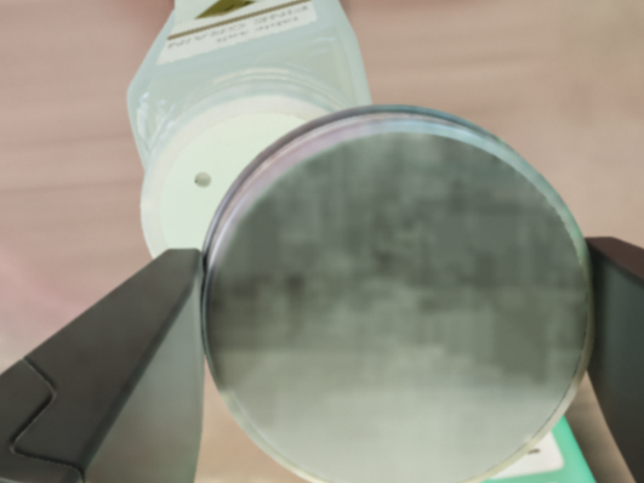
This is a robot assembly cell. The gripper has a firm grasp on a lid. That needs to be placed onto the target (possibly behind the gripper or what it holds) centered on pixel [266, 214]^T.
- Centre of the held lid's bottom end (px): (384, 290)
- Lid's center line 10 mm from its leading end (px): (396, 315)
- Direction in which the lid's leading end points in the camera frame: [0.05, -0.12, 0.99]
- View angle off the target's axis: 23°
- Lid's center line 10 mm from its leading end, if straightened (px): (395, 333)
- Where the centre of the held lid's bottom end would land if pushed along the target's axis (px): (358, 192)
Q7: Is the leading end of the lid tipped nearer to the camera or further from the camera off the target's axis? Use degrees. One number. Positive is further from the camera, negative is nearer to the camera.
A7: 12
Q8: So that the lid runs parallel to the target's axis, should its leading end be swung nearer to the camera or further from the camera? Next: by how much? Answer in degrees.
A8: Nearer, 12°
